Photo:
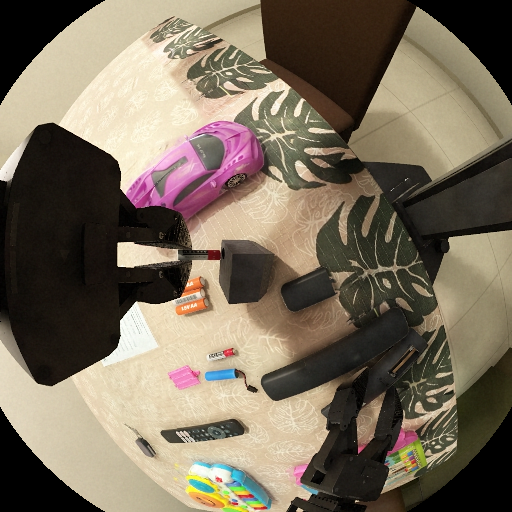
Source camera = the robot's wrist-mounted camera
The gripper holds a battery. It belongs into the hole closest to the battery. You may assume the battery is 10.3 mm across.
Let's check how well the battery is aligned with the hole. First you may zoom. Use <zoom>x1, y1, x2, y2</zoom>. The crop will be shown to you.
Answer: <zoom>150, 200, 250, 300</zoom>
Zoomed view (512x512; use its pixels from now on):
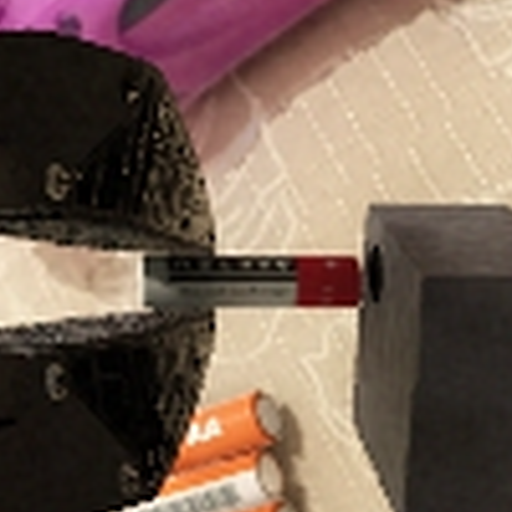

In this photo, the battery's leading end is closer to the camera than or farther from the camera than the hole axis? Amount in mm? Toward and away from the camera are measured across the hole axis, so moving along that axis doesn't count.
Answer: Hard to tell from this view: probably between 8.0 mm closer and 10.0 mm farther. A closer look or another angle would help.
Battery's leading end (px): [362, 282]
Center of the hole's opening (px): [375, 273]
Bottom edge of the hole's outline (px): [375, 304]
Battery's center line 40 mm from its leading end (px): [162, 282]
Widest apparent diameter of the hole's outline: 61 px
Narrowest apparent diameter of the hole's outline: 14 px
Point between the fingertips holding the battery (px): [195, 282]
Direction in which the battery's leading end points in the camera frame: [0.92, 0.00, 0.40]
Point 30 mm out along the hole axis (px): [223, 274]
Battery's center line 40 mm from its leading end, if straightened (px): [162, 282]
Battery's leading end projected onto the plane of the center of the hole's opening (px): [370, 281]
